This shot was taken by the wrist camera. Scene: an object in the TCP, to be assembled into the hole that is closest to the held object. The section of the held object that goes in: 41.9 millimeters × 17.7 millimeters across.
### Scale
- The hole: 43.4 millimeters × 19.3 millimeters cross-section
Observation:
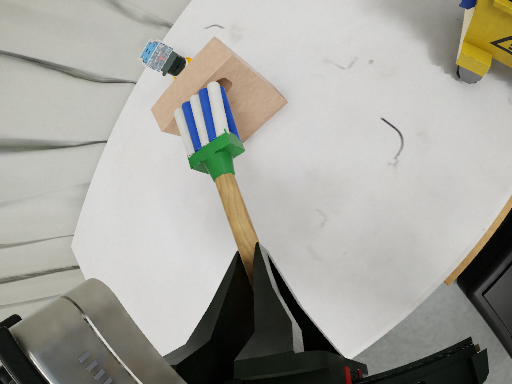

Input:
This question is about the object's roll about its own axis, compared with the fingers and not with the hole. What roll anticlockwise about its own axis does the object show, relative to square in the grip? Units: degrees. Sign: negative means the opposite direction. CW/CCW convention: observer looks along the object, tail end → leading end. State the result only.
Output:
-1

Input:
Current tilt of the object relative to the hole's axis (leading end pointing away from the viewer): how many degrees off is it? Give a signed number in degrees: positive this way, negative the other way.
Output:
2

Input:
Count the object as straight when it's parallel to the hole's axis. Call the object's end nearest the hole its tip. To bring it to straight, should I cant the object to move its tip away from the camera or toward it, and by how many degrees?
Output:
Tip toward the camera, 2°

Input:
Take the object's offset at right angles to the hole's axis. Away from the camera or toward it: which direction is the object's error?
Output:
Toward the camera.

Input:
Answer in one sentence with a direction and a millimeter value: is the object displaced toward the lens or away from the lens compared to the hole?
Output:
It is displaced 20.1 mm toward the lens.

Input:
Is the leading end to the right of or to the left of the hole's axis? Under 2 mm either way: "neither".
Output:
left

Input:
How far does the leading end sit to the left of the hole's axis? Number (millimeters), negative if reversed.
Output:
8.6

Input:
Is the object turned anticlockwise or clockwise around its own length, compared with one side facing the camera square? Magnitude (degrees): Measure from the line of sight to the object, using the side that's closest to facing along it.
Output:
28° anticlockwise

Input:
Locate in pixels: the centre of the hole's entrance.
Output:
(210, 98)

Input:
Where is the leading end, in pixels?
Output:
(198, 100)

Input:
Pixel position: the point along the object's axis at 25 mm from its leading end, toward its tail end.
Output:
(206, 125)

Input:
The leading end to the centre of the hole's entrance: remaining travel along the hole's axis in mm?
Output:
11.2 mm

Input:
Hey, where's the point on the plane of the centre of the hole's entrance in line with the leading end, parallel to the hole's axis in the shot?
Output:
(192, 91)
